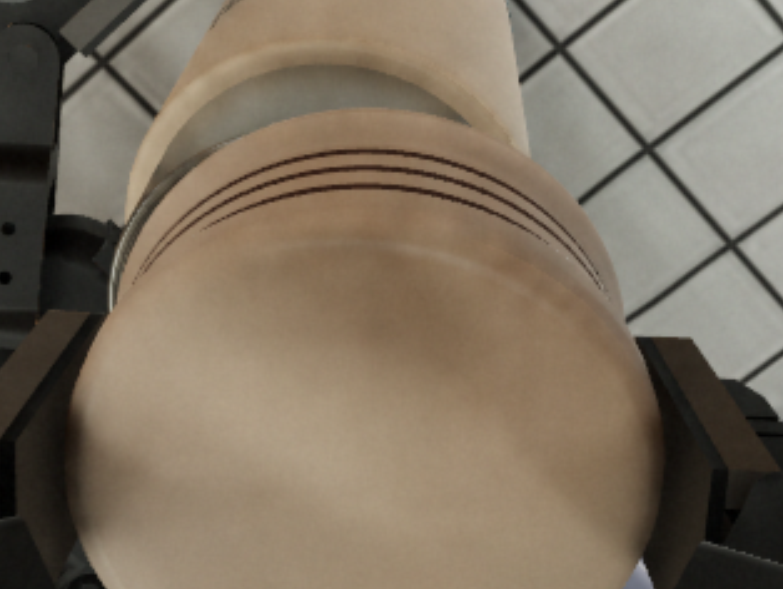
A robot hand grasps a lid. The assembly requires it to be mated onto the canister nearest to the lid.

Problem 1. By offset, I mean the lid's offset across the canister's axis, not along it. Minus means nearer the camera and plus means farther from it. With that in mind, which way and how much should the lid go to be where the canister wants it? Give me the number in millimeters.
+3.4 mm
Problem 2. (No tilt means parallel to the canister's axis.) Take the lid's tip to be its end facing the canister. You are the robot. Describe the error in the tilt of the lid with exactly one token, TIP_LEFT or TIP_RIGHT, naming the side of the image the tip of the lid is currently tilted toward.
TIP_LEFT
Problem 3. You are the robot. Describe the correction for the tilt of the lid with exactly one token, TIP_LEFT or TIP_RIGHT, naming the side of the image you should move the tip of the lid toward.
TIP_RIGHT
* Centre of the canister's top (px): [315, 321]
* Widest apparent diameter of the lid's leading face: 505 px
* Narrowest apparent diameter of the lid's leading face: 433 px
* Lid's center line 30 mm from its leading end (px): [365, 493]
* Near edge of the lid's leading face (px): [408, 108]
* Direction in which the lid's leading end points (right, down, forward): [-0.02, -0.38, 0.92]
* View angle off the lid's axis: 32 degrees
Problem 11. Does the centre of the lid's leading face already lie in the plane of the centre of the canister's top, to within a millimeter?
No
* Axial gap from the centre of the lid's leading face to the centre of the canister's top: 8.3 mm
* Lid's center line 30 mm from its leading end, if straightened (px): [354, 492]
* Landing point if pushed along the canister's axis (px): [374, 307]
